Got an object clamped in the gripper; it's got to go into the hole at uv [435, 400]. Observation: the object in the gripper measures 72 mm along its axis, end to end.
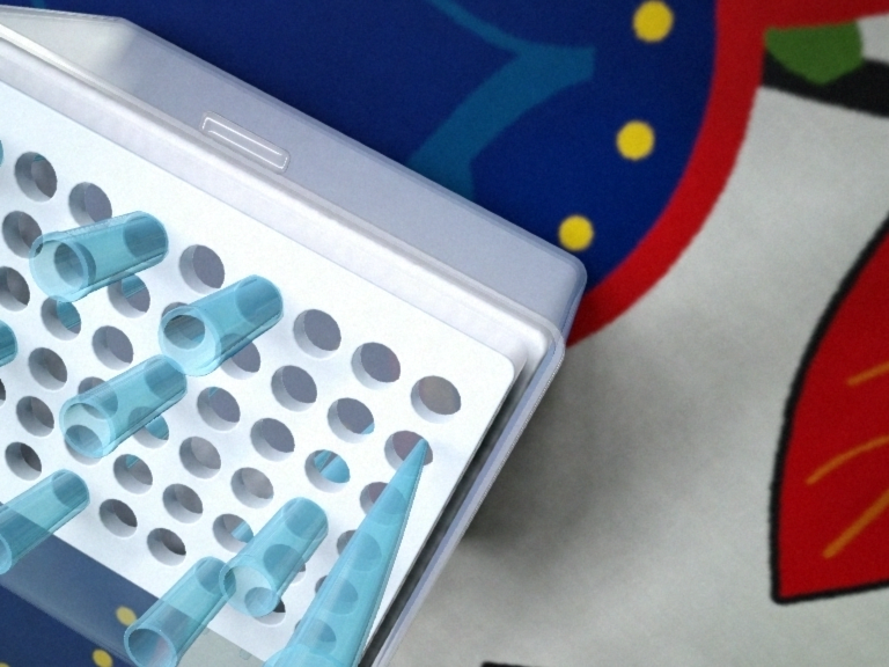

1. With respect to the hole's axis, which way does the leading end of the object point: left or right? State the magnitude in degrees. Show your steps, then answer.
Leading end at (423, 443)
30 mm back along its center line: (371, 552)
If it were straight, that would be at (348, 553)
The difference has a component of 22.9 px right
At about 8.11 px/mm, that's 22.9 / 8.11 = 2.8 mm
Its tail end leans asin(2.8 / 30) = 5° that way, so its leading end points left
Final answer: Left, 5°
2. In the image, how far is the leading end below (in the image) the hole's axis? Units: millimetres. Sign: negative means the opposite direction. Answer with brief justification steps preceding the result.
Leading end at (423, 443), hole at (435, 400)
Gap along the axis ≈ 2.4 mm
Pushed straight in, it lands at (428, 436)
Its miss has a component of 36.4 px down in the image
Scale that way ≈ 6.0 px/mm
Offset = 36.4 / 6.0 = 6.1 mm
Final answer: 6.1
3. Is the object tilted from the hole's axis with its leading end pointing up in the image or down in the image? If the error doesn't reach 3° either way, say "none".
none
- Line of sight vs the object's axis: 28°
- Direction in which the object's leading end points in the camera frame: [0.18, -0.30, 0.94]
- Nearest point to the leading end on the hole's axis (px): (431, 407)
